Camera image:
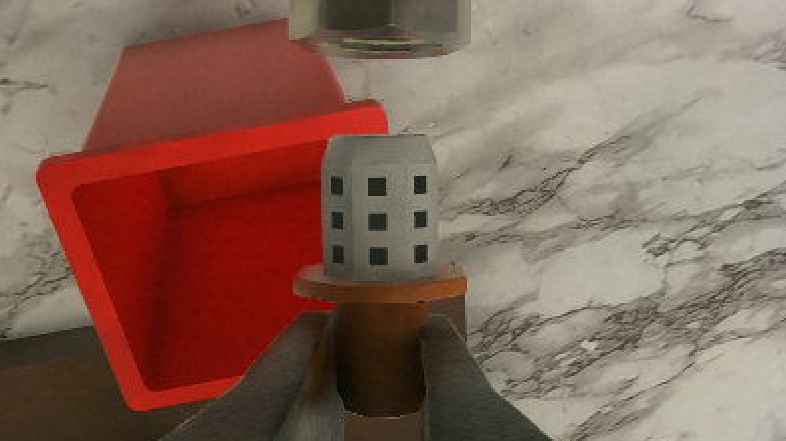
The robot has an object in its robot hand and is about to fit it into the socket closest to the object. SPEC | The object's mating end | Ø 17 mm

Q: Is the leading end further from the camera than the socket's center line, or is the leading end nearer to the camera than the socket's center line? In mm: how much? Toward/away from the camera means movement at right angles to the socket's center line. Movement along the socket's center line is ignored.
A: 4.0 mm nearer

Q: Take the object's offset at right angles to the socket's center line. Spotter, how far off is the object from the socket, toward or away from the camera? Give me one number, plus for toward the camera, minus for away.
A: +4.0 mm

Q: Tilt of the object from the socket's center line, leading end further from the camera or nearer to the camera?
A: nearer

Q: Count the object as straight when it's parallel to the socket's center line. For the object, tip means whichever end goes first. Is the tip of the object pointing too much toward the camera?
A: Yes

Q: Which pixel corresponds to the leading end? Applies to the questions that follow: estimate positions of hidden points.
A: (379, 135)

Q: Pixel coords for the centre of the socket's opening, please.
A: (380, 48)

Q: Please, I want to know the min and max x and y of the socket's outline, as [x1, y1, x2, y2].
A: [317, 38, 442, 57]

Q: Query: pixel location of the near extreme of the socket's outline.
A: (380, 38)

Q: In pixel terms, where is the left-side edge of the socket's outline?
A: (317, 47)

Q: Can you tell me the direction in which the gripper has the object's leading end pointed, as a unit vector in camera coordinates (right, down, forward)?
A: [-0.02, -0.99, -0.15]

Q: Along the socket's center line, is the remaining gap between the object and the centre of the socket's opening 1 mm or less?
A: no

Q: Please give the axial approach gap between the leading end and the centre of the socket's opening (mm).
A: 13.4

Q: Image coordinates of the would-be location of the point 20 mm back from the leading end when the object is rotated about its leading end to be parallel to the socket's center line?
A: (377, 269)

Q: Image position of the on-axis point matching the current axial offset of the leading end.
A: (378, 137)
